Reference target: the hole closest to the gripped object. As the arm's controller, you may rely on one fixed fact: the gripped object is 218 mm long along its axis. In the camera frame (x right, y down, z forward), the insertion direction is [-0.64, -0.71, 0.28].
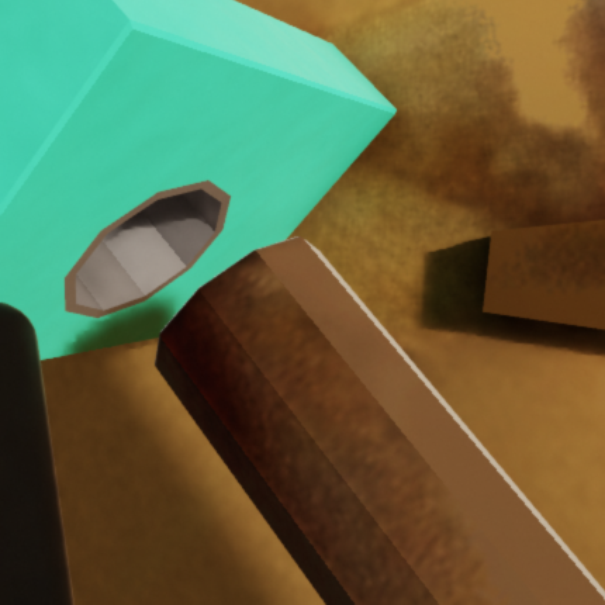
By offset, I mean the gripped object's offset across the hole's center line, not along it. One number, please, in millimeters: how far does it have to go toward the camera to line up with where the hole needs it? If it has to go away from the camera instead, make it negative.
-20.8 mm
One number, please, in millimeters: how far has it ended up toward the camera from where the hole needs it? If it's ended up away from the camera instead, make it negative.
+20.8 mm
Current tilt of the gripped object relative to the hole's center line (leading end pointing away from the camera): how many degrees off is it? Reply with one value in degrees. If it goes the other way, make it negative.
0.5
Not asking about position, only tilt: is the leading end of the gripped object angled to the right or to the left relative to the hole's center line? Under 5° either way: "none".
none
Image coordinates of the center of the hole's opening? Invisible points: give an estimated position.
[150, 251]
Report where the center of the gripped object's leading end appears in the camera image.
[236, 302]
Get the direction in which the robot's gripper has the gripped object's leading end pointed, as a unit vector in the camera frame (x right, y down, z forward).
[-0.62, -0.72, 0.30]
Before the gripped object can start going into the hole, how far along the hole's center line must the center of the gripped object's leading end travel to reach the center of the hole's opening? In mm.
28.2 mm
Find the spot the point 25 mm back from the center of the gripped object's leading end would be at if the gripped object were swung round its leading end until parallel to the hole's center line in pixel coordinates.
[323, 409]
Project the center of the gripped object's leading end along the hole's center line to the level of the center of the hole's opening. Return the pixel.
[148, 194]
